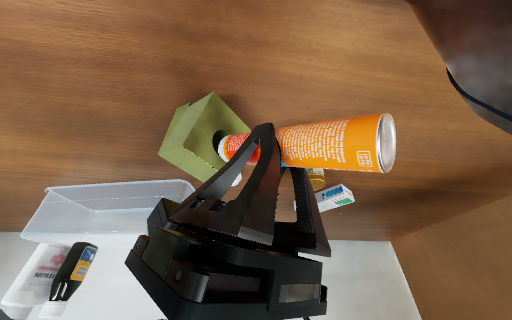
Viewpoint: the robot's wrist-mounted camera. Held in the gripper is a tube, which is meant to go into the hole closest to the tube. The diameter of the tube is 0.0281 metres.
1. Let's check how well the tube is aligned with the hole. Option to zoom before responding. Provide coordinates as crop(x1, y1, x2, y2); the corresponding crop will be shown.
crop(180, 70, 330, 220)
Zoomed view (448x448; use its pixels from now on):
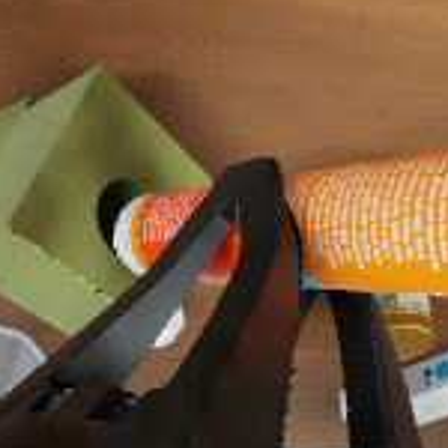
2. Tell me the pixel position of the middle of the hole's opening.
[131, 220]
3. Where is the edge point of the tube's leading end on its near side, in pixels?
[114, 245]
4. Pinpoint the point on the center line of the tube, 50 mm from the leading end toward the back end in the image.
[254, 232]
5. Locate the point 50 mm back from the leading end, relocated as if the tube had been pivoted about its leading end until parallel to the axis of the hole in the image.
[270, 206]
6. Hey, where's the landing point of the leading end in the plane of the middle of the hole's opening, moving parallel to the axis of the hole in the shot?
[136, 239]
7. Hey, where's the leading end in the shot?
[150, 236]
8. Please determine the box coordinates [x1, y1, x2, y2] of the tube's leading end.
[113, 194, 184, 278]
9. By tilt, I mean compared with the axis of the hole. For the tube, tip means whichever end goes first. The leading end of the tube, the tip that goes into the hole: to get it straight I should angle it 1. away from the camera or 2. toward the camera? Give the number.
2
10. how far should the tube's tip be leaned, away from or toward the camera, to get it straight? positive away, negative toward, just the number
-10°
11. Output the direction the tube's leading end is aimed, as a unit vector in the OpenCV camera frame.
[-0.66, -0.02, 0.75]
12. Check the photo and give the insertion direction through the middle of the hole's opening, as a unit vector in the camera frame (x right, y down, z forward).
[-0.75, 0.12, 0.65]
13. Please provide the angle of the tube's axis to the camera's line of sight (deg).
33°
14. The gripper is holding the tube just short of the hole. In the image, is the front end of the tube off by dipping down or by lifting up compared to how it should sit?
up
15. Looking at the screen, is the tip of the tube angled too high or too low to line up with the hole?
Too high
